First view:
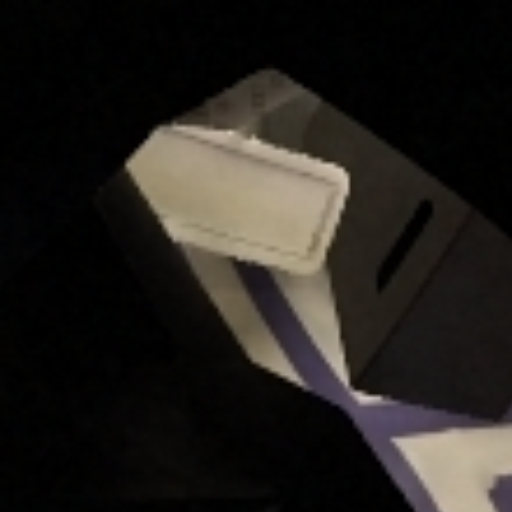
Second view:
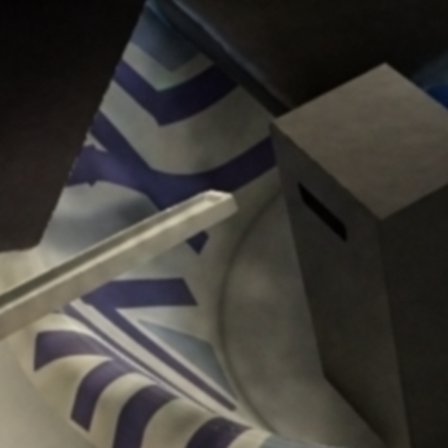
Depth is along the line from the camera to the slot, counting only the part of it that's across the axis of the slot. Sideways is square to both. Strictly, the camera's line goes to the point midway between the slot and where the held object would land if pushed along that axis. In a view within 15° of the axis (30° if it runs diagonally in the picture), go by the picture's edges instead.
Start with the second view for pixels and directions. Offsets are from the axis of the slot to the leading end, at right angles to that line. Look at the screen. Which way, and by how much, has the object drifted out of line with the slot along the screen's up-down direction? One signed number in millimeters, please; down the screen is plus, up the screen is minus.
-7.1 mm
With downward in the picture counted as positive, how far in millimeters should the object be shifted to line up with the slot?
+7.1 mm
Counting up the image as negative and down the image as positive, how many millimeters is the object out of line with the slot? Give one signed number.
-7.1 mm
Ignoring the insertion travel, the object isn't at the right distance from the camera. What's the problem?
It's too close to the camera.
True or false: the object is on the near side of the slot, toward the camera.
True
